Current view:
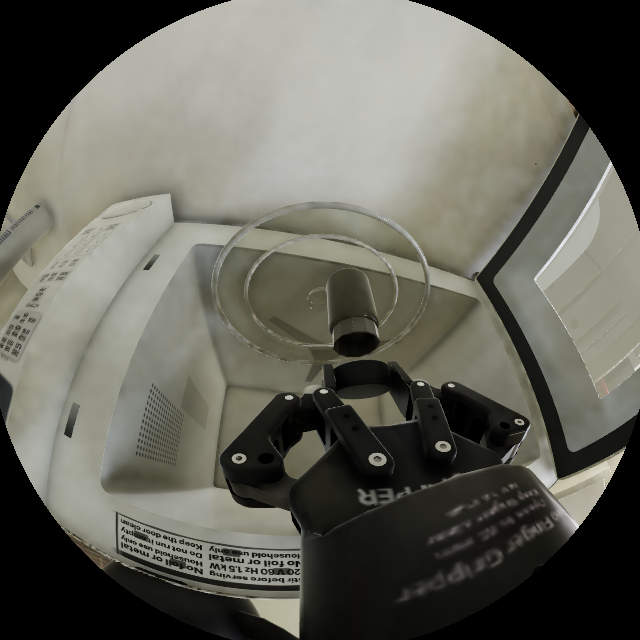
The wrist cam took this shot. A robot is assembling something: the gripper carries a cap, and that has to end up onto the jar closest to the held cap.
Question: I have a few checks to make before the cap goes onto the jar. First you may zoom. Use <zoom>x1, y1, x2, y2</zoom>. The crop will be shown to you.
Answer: <zoom>300, 310, 420, 430</zoom>
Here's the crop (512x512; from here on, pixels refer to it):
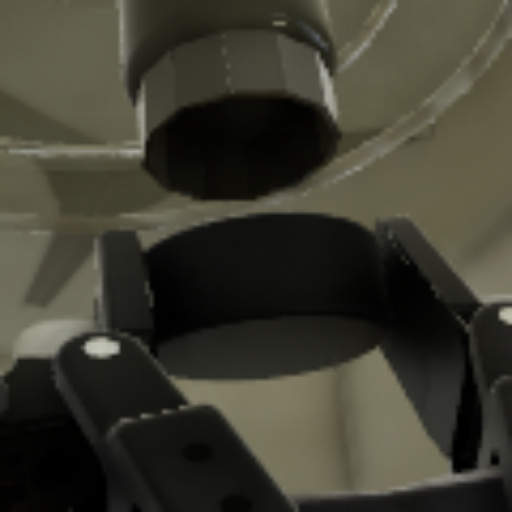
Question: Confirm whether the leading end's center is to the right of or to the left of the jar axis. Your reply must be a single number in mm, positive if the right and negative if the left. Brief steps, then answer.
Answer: Leading end at (256, 257), jar at (242, 150)
Gap along the axis ≈ 21.3 mm
Pushed straight on, it lands at (243, 155)
Its miss has a component of 0.3 px to the right
Scale that way ≈ 5.44 px/mm
Offset = 0.3 / 5.44 = 0.1 mm
So: +0.1
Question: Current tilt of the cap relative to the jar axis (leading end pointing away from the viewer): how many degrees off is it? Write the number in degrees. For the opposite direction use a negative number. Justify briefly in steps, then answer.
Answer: Leading end at (256, 257)
10 mm back along its center line: (262, 312)
If it were straight, that would be at (263, 310)
The difference has a component of 2.5 px away from the viewer
At about 2.33 px/mm, that's 2.5 / 2.33 = 1.1 mm
Its tail end leans asin(1.1 / 10) = 6° that way, so its leading end points toward the viewer
So: -6
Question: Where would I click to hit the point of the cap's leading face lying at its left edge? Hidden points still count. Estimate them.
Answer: (133, 271)
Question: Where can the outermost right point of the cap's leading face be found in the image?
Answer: (379, 242)
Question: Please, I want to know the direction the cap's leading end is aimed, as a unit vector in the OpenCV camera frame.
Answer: [-0.02, -0.83, 0.55]
